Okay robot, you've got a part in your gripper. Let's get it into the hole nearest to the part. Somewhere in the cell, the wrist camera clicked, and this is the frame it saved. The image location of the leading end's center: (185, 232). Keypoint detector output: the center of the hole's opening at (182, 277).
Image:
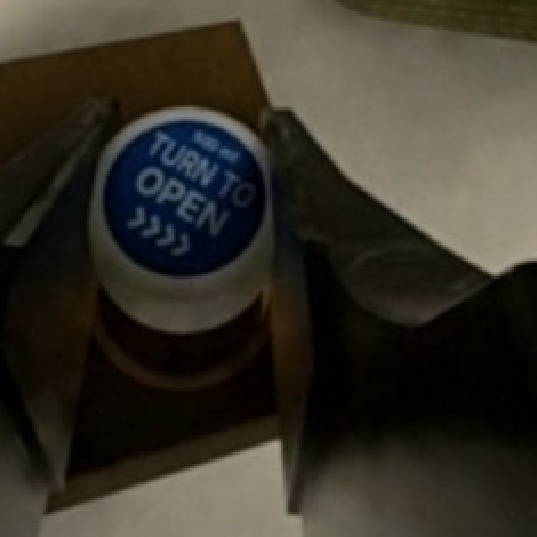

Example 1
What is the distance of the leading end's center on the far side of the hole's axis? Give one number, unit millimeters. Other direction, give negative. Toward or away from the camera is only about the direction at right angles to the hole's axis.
-0.5
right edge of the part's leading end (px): (278, 242)
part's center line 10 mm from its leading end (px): (185, 206)
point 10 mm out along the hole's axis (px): (185, 257)
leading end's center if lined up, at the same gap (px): (189, 229)
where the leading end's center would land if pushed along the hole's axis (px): (179, 280)
